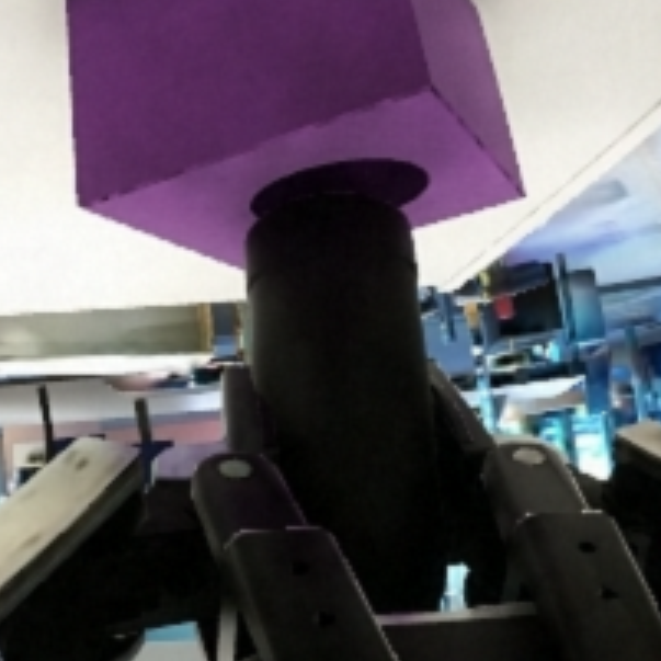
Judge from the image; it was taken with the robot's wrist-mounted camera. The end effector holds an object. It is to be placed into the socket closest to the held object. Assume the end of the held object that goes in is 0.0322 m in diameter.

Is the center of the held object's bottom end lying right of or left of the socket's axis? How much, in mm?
3.4 mm left
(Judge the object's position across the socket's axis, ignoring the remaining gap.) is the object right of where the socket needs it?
no
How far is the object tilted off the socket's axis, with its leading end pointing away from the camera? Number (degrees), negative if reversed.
13
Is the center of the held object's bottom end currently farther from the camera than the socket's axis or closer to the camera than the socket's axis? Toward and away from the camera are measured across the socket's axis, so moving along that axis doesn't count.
Farther
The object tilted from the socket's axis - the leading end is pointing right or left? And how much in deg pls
2° right
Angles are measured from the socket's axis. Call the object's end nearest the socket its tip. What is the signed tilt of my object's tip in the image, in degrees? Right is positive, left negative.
2°
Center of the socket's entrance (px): (340,195)
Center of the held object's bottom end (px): (327,232)
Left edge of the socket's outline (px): (250,210)
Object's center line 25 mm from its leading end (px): (338,354)
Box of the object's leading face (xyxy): [244, 186, 409, 272]
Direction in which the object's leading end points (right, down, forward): [0.02, -0.85, 0.52]
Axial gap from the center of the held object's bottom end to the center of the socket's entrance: 3.2 mm
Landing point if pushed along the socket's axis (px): (325,216)
